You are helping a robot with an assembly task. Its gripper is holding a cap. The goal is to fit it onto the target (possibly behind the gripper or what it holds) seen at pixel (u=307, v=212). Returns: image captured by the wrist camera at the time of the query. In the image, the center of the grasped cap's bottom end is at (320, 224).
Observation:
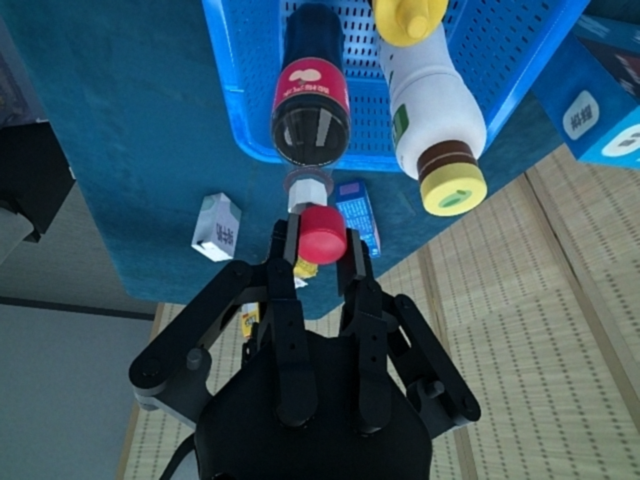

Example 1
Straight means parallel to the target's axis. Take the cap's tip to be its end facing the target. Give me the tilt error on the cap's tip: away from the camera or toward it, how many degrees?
Away from the camera, 14°
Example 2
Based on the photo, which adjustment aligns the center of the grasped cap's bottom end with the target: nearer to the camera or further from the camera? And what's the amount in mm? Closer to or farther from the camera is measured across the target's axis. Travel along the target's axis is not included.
Further, 0.8 mm
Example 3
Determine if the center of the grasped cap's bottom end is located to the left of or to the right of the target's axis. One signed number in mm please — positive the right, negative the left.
8.4
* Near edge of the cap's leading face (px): (321, 205)
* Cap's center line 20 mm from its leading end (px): (320, 248)
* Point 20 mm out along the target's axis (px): (306, 239)
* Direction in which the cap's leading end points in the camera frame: [0.00, -0.70, 0.71]
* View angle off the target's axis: 53°
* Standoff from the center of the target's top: 9.8 mm
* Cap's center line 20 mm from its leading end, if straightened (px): (320, 253)
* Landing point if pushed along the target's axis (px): (320, 212)
